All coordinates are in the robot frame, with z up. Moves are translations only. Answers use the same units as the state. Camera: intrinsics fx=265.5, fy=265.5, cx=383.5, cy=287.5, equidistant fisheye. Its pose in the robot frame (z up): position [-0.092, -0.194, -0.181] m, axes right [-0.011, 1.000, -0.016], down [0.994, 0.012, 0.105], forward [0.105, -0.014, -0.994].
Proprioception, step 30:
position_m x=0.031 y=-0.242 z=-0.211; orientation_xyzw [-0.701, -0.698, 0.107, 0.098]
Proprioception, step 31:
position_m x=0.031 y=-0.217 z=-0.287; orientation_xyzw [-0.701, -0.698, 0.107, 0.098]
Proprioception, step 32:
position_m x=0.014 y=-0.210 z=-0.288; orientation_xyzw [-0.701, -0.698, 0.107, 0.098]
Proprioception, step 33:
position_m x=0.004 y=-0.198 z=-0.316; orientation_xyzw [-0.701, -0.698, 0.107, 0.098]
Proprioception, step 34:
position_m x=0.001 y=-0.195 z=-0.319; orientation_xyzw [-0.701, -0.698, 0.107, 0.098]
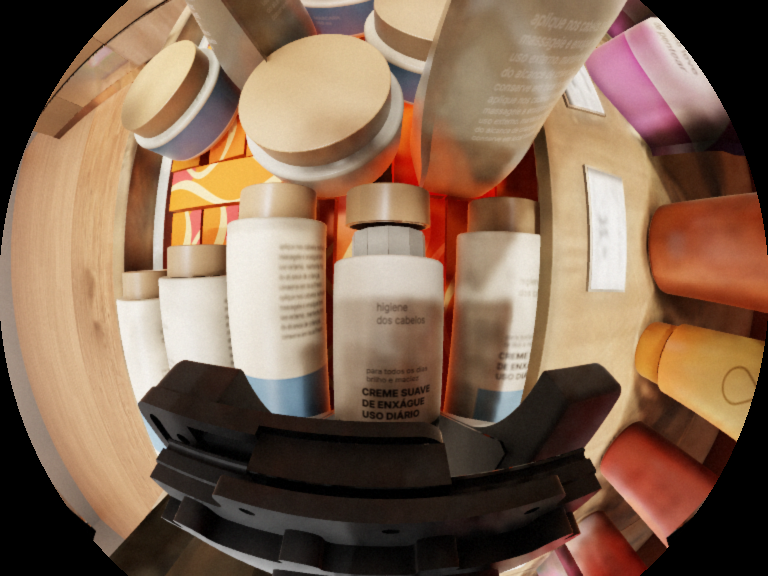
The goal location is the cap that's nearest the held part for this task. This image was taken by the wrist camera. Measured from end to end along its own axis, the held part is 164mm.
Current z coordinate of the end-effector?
-0.319 m
